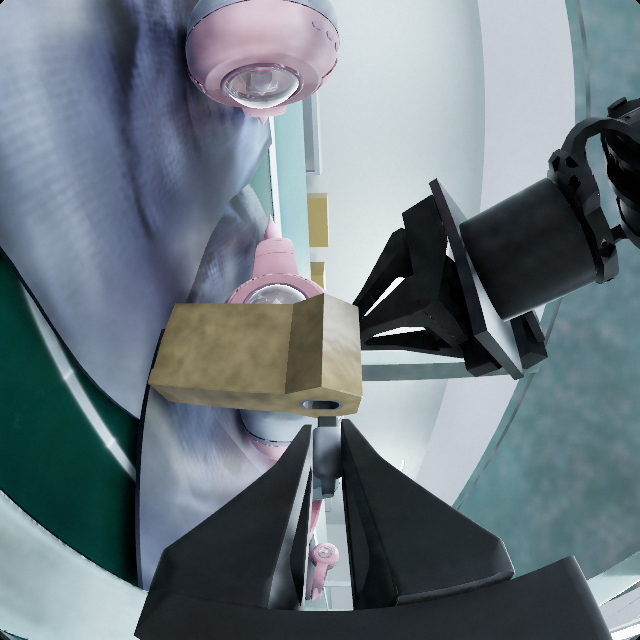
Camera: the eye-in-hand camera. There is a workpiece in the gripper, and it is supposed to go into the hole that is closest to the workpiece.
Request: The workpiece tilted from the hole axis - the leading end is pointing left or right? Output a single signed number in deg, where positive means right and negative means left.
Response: -1.0
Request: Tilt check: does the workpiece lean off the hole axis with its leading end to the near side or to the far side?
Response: far side
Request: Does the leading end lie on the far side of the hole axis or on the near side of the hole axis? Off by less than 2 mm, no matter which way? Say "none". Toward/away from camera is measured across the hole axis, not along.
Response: none
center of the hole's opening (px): (321, 405)
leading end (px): (327, 418)
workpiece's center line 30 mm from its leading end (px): (328, 484)
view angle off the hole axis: 68.4°
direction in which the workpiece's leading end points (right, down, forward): [0.01, -0.57, 0.82]
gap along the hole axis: 5.7 mm
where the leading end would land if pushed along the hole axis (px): (328, 405)
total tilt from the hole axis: 18.2°
